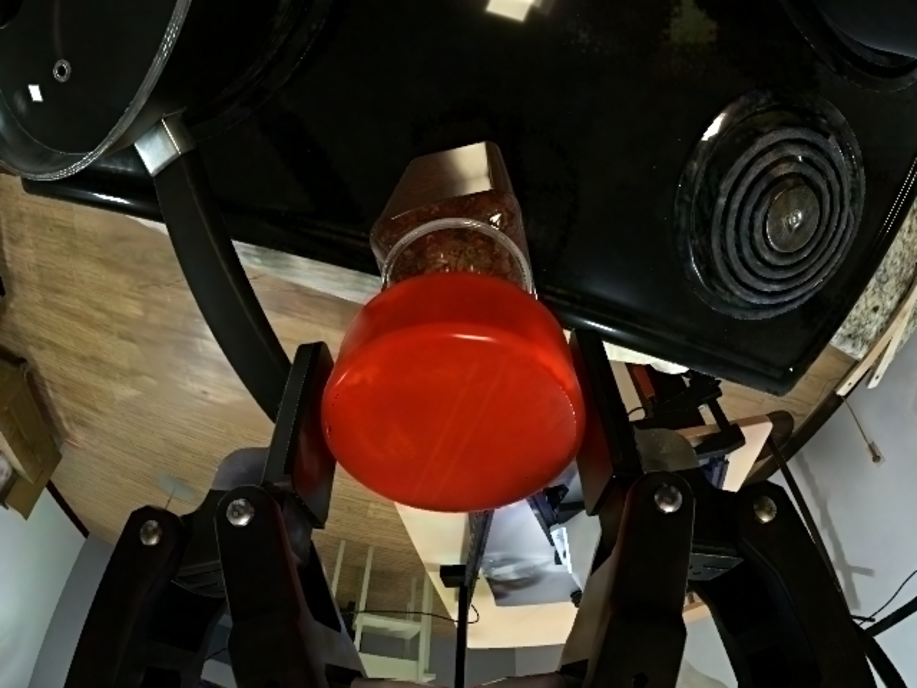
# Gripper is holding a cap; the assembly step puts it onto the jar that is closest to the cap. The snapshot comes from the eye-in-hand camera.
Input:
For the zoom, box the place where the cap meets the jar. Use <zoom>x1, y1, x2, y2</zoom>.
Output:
<zoom>230, 130, 650, 550</zoom>
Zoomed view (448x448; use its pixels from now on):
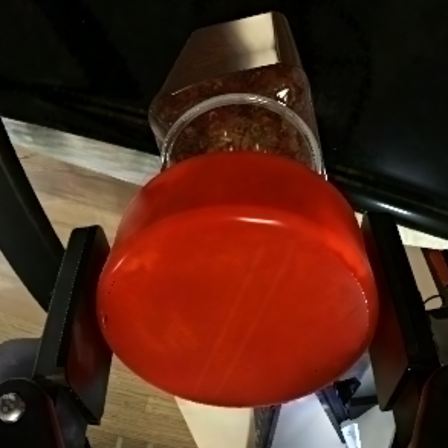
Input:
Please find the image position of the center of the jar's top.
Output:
(237, 205)
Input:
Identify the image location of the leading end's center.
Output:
(238, 262)
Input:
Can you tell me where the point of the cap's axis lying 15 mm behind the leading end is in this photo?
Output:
(236, 309)
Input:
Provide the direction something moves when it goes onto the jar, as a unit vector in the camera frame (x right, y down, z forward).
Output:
[0.03, -0.60, 0.80]
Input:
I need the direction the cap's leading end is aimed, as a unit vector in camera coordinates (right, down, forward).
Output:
[0.02, -0.57, 0.82]
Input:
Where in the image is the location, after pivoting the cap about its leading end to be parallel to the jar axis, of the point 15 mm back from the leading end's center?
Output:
(236, 311)
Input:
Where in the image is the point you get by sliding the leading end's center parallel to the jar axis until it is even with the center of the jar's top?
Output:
(242, 182)
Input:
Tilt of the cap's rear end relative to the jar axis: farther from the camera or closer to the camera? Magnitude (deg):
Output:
2 degrees closer
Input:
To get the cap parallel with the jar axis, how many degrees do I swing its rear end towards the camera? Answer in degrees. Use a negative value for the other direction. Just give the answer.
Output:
-2
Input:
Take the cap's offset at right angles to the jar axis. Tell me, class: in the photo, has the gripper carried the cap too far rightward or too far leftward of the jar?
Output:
It has carried it too far rightward.
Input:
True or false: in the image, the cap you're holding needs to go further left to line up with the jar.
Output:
True
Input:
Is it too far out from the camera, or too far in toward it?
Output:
Too far in toward the camera, 8 mm.
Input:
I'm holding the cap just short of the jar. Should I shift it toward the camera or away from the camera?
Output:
I should shift it away from the camera.
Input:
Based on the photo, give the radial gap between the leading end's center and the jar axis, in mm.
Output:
8
